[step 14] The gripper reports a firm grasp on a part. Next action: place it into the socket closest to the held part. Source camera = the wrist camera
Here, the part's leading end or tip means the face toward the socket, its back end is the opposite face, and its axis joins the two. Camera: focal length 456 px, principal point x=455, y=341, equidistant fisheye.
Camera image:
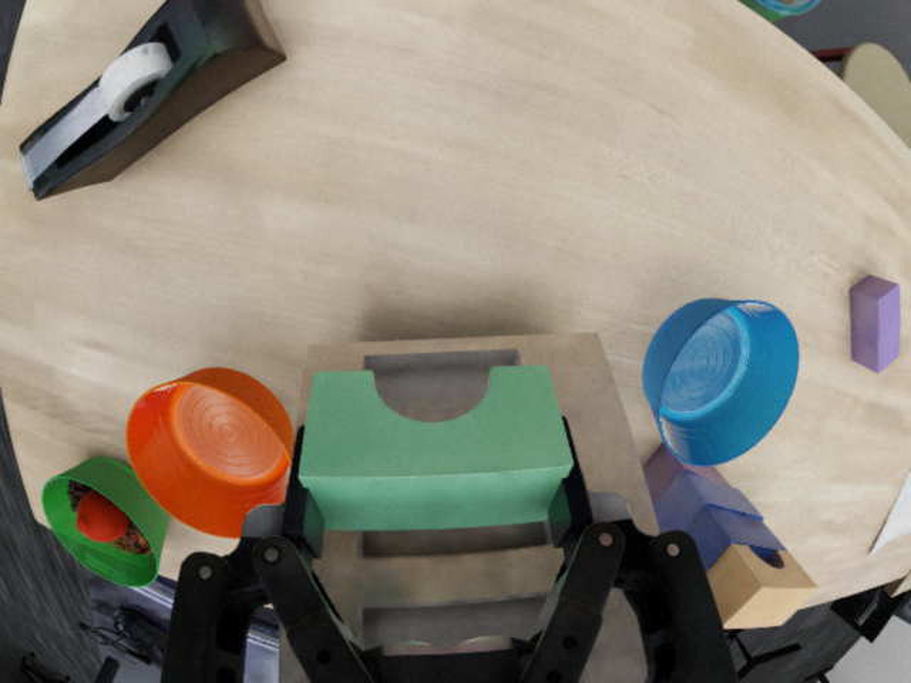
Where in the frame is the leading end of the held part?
x=434, y=480
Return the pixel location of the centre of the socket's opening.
x=453, y=505
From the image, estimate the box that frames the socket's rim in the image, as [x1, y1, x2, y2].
[356, 453, 555, 557]
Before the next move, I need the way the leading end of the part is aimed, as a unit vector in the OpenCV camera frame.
[-0.02, 0.71, 0.70]
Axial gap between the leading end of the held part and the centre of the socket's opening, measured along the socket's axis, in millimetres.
24.2 mm
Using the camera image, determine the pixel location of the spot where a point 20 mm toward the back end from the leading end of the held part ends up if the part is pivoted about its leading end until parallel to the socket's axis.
x=433, y=455
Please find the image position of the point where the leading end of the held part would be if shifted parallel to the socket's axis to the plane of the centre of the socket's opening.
x=435, y=503
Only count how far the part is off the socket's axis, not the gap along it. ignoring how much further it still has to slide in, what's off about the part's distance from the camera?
it's too far
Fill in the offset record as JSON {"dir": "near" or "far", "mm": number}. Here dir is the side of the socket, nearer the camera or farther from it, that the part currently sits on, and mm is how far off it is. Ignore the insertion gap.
{"dir": "far", "mm": 0.9}
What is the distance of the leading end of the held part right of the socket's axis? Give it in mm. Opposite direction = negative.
-6.9
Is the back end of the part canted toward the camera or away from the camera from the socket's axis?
away
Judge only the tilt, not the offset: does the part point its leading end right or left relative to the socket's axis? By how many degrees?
0°
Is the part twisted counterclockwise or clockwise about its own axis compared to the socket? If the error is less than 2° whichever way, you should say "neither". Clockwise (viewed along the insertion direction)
neither
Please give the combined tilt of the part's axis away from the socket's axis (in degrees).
5
